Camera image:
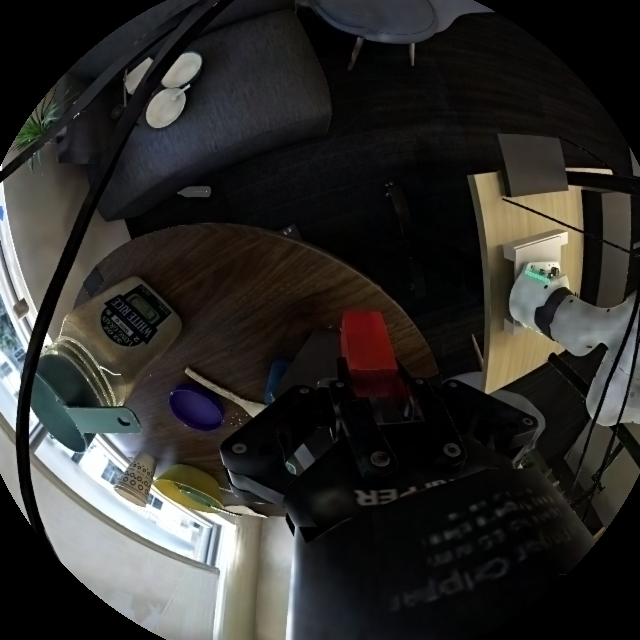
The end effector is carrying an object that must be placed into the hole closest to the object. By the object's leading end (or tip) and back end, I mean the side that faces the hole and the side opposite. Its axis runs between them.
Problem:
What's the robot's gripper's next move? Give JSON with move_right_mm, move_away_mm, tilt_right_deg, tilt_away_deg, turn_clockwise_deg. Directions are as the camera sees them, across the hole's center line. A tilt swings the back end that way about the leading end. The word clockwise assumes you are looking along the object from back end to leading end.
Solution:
{"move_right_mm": 0.4, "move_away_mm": -5.5, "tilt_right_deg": -1, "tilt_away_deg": 12, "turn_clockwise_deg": -1}
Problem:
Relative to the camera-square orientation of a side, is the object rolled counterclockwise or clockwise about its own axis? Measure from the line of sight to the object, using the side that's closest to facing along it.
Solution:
Counterclockwise
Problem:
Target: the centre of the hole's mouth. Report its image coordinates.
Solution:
[356, 395]
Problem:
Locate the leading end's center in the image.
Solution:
[362, 365]
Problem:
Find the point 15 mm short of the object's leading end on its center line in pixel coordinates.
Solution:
[364, 350]
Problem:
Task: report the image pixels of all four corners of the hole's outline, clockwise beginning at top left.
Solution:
[334, 371], [369, 371], [384, 423], [340, 425]
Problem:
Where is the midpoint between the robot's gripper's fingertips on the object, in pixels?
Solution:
[365, 371]
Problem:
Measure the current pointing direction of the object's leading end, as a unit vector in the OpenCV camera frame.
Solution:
[-0.02, 0.79, 0.61]
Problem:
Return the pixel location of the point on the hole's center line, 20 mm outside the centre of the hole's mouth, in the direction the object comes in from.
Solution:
[360, 376]
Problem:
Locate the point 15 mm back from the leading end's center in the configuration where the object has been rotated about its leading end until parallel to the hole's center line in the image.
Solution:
[364, 348]
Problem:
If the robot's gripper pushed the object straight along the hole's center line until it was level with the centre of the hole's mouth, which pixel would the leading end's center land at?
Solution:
[357, 390]
